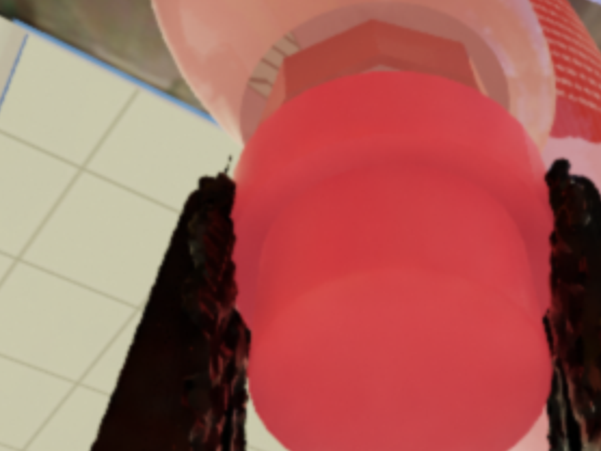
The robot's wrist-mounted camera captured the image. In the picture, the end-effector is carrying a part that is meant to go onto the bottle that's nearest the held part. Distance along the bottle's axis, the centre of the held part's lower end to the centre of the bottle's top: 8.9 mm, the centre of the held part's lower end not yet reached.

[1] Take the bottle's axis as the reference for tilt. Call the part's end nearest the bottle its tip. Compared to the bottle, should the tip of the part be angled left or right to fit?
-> Left.

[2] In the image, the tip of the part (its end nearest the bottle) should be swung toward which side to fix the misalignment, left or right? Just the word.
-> left

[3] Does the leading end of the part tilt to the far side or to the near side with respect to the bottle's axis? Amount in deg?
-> far side, 5 deg

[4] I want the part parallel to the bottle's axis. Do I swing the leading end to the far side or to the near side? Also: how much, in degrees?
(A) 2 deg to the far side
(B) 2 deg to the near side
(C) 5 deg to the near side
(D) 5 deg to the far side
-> C

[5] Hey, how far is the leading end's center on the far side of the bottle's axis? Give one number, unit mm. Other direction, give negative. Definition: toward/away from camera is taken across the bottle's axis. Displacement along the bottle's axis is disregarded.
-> 0
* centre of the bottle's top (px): (382, 159)
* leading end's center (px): (388, 210)
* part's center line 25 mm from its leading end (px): (398, 373)
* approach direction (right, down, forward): [-0.07, -0.55, 0.83]
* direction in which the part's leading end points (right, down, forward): [0.02, -0.48, 0.88]
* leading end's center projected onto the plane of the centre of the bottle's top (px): (380, 160)
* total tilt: 7 deg
